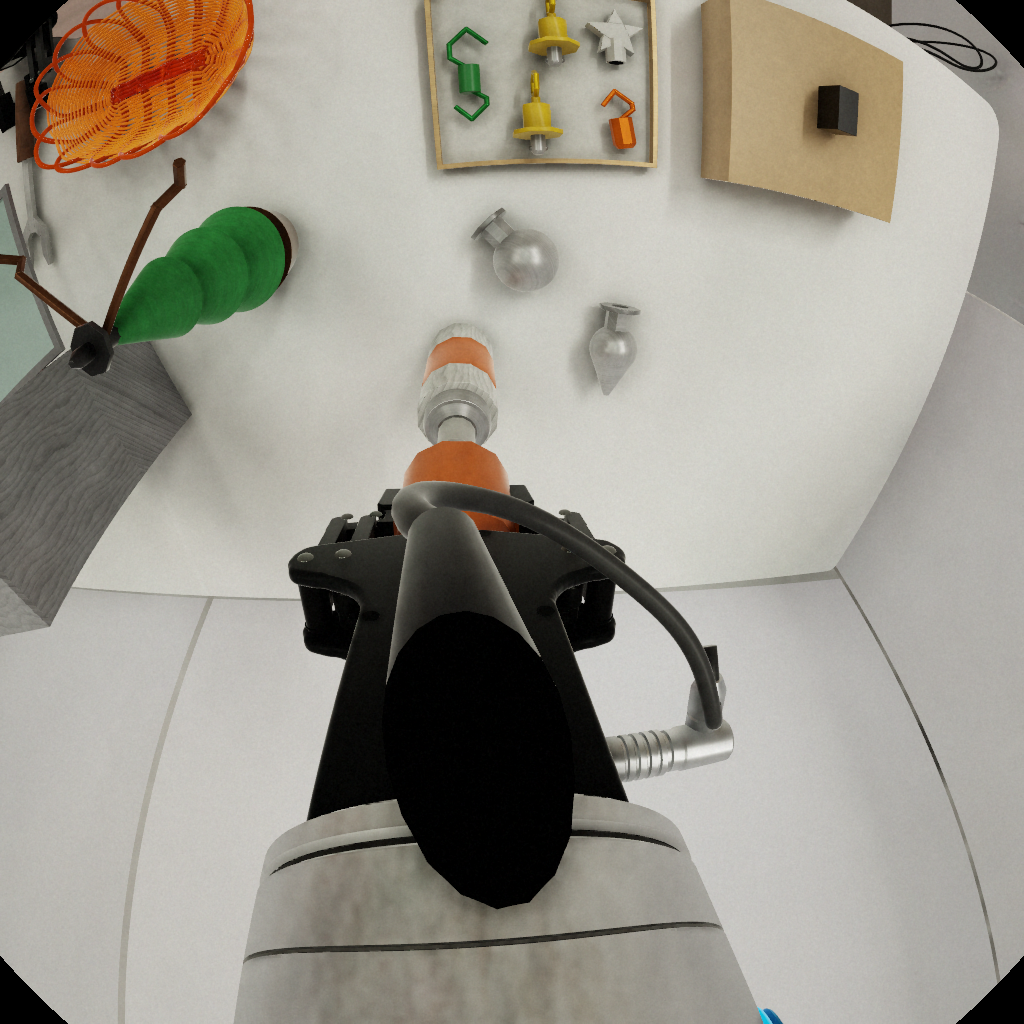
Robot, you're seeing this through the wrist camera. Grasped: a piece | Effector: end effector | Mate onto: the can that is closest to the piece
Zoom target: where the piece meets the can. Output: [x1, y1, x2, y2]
[380, 390, 520, 530]
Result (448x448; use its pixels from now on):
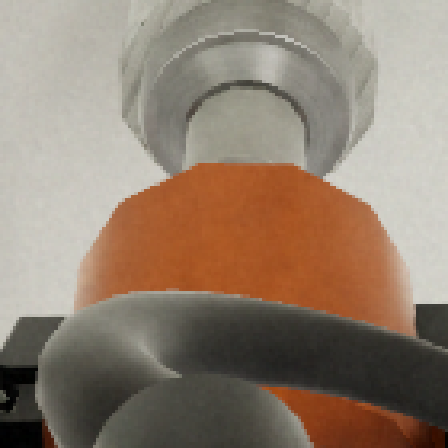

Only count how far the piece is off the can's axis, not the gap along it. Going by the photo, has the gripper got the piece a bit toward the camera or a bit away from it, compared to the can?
A bit toward the camera, 4 mm.

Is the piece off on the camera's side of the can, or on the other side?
the camera's side

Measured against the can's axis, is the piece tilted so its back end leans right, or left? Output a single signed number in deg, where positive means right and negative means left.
1
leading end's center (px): (243, 299)
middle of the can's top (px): (243, 208)
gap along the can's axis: 27 mm
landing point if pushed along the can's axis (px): (247, 185)
